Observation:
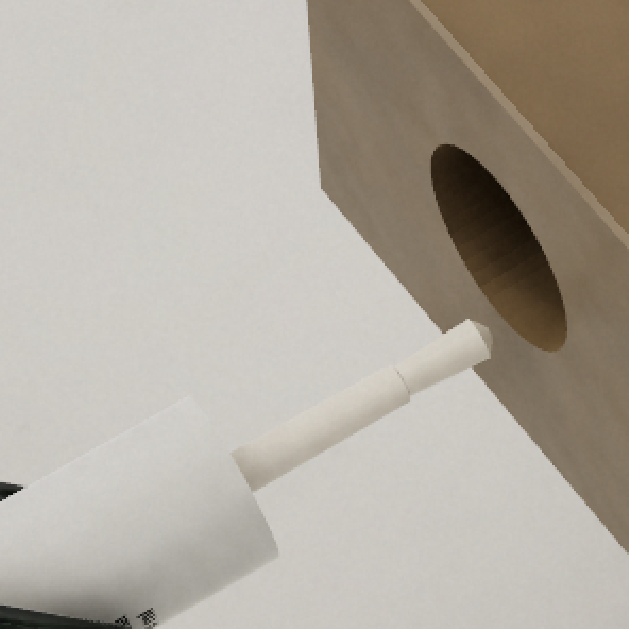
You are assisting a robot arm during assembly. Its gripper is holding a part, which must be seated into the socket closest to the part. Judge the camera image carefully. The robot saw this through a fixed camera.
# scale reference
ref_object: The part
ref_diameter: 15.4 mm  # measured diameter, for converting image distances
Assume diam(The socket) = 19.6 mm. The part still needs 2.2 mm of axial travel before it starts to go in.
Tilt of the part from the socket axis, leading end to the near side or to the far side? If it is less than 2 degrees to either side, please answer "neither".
near side
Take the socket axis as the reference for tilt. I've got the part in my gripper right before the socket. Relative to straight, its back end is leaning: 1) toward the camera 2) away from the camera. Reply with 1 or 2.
2
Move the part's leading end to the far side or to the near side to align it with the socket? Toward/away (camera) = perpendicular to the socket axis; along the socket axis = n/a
near side
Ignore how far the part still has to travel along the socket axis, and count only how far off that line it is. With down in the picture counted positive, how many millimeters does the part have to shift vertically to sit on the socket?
-5.7 mm
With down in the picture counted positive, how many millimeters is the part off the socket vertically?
5.7 mm
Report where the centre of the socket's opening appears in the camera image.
(498, 248)
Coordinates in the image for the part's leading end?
(489, 332)
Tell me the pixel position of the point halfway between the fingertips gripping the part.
(73, 535)
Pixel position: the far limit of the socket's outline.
(466, 267)
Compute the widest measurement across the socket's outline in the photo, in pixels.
237 px
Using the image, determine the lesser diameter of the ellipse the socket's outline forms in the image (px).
75 px
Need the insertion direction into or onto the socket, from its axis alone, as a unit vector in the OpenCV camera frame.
[0.83, -0.47, 0.29]
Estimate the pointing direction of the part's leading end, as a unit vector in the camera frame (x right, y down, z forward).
[0.87, -0.48, 0.15]
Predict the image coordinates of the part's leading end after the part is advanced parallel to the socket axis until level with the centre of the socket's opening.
(510, 319)
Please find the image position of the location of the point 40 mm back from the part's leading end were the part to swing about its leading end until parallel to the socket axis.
(87, 569)
